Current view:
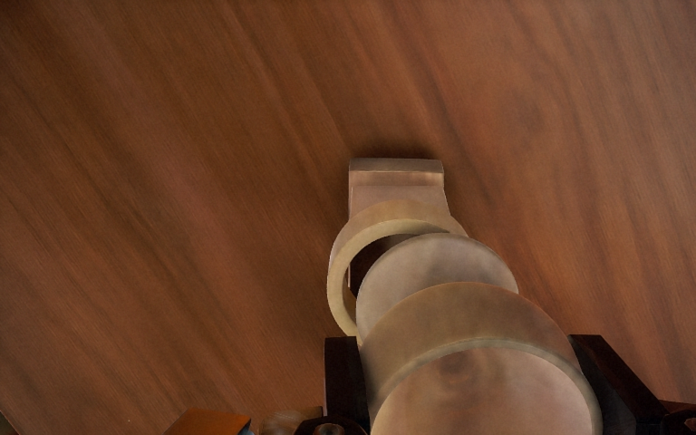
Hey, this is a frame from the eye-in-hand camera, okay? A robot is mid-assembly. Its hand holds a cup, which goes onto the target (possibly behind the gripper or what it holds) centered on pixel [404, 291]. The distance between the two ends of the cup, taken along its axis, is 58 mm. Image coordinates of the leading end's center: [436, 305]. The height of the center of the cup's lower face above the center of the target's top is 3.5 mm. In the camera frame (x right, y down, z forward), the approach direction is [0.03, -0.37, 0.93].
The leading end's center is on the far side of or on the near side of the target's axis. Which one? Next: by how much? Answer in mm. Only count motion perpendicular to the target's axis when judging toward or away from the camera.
far side, 3 mm
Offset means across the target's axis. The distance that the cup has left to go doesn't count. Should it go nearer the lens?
Yes
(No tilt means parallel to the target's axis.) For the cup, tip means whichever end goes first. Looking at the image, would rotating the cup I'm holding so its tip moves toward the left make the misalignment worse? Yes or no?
Yes
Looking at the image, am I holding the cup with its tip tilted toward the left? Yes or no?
Yes
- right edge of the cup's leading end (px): [515, 293]
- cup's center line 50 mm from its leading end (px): [474, 422]
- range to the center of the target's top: 20.2 cm
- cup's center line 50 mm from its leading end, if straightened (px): [456, 427]
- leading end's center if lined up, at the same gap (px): [404, 297]
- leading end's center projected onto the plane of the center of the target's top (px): [435, 299]
